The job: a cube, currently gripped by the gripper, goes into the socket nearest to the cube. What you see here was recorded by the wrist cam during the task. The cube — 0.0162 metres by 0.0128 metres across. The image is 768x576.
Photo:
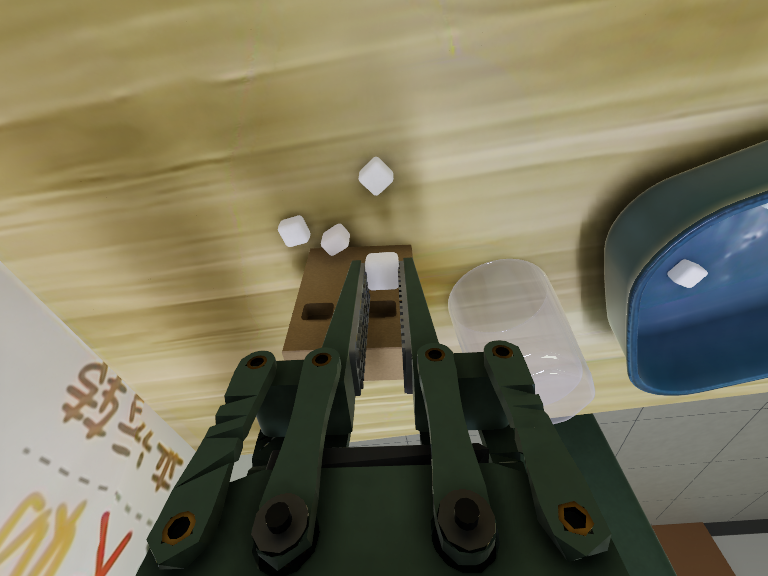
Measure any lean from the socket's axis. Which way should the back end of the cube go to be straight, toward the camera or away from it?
Toward the camera, by 9°.
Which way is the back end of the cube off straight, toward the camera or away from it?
Away from the camera, by 9°.
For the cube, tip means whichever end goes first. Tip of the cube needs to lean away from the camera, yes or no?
Yes
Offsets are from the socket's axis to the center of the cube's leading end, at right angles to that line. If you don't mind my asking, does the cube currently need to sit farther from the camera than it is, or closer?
farther
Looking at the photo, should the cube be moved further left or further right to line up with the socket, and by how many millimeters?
Further left, 2.2 mm
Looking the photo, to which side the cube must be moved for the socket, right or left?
Left
